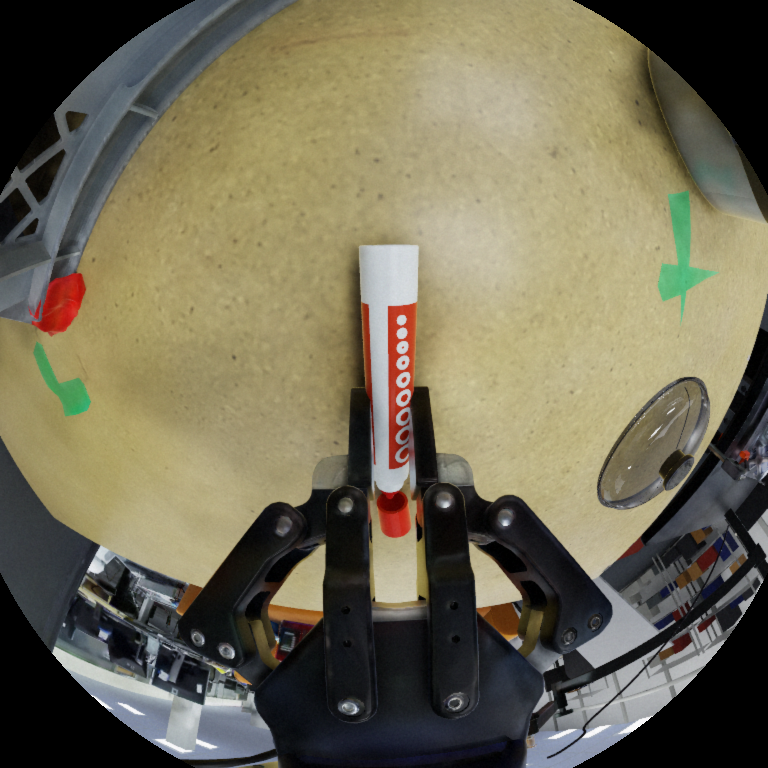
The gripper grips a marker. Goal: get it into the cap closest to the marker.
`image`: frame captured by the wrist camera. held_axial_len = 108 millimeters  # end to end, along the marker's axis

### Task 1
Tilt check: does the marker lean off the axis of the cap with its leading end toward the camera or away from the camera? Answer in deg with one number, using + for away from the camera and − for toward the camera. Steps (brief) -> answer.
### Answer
If it were straight, the marker would be seen about 39° from end-on
It's seen about 40° from end-on
Its back end leans 40 - 39 = 1° away from the camera, so its leading end points toward the camera
Answer: -1

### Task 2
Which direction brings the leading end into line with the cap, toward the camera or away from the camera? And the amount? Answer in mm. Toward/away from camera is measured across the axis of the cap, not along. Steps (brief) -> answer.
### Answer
Leading end at (389, 496), cap at (392, 501)
Gap along the axis ≈ 12.8 mm
Pushed straight in, it lands at (392, 511)
Its miss has a component of 10.5 px toward the camera
Scale that way ≈ 1.51 px/mm
Offset = 10.5 / 1.51 = 7.0 mm
Answer: Away, 7.0 mm

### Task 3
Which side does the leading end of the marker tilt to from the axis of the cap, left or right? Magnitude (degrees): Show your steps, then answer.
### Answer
Leading end at (389, 496)
50 mm back along its center line: (389, 408)
If it were straight, that would be at (376, 410)
The difference has a component of 13.8 px right
At about 2.7 px/mm, that's 13.8 / 2.7 = 5.1 mm
Its back end leans asin(5.1 / 50) = 6° that way, so its leading end points left
Answer: Left, 6°

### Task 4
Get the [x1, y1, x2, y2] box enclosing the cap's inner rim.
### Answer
[379, 491, 404, 511]

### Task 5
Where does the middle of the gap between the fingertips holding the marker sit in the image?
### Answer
(389, 399)

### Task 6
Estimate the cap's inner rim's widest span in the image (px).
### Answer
26 px

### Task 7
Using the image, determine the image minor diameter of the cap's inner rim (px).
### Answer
19 px

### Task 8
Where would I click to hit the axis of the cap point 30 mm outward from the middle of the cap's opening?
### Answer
(385, 461)

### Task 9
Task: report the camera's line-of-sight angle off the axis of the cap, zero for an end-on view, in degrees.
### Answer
38°
